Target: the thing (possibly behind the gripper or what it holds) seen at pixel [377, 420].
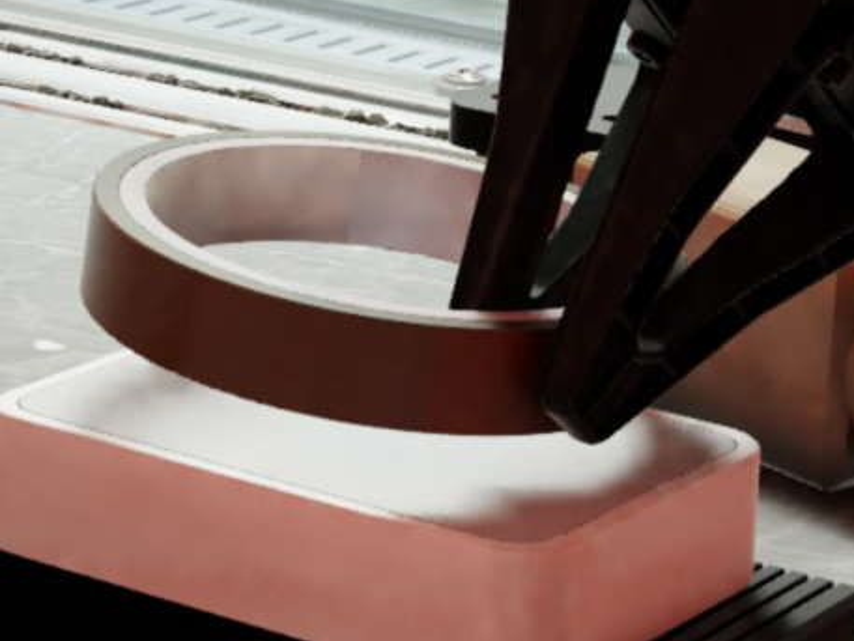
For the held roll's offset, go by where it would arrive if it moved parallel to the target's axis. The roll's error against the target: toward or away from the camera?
Away
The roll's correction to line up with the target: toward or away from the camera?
Toward
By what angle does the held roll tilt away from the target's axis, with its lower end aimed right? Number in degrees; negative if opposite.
-6
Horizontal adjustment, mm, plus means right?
0.6 mm
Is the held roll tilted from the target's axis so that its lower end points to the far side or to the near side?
Far side
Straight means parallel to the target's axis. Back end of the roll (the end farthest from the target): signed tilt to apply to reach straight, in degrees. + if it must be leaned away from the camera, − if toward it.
2°
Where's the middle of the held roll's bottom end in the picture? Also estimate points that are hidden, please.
(378, 324)
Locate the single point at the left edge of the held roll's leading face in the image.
(80, 281)
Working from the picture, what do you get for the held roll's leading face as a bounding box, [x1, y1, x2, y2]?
[80, 225, 672, 437]
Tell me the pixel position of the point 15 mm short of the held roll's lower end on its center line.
(393, 231)
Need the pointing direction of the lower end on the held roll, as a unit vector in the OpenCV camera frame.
[-0.16, 0.93, 0.32]
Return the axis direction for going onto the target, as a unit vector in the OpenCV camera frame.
[-0.06, 0.95, 0.29]
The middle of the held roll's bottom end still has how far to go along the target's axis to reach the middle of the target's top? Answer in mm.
12.5 mm
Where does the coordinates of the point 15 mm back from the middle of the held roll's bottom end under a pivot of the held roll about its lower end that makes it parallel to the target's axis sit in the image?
(383, 229)
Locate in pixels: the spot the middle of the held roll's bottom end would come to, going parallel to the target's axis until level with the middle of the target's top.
(374, 403)
